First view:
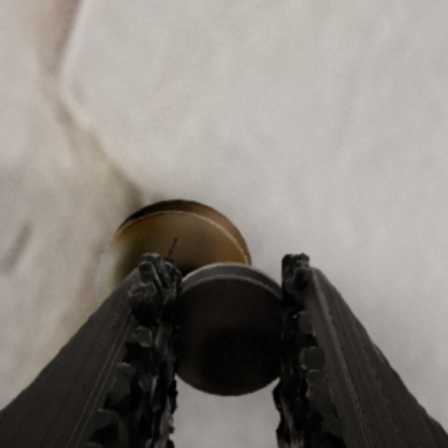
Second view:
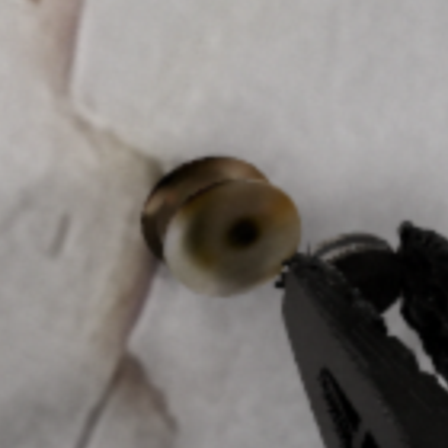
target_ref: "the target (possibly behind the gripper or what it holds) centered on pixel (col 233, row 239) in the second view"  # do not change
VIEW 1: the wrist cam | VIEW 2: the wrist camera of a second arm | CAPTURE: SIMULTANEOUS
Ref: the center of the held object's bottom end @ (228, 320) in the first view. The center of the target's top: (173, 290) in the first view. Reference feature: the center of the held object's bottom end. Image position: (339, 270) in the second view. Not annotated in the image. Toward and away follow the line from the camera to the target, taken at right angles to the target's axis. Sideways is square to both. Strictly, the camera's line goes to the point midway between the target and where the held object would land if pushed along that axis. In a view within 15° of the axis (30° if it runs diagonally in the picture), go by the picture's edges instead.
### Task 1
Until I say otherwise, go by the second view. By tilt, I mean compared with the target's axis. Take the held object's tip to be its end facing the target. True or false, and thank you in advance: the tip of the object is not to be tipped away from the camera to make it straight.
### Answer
False

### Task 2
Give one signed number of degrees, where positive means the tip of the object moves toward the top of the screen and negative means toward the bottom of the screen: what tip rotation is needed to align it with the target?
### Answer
-5

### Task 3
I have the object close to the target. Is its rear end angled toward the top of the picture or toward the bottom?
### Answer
Bottom

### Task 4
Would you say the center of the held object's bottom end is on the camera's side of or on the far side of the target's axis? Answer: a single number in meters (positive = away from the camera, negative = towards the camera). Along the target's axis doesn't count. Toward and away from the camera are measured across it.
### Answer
+0.0028

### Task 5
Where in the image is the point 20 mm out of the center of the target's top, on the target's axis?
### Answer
(305, 309)

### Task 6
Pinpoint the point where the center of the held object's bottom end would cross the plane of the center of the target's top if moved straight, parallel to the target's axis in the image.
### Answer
(281, 218)

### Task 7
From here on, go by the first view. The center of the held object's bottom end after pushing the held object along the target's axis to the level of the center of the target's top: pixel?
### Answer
(231, 280)

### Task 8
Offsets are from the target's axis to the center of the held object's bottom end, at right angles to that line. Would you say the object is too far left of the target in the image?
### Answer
No

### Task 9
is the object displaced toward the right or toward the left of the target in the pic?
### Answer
toward the right
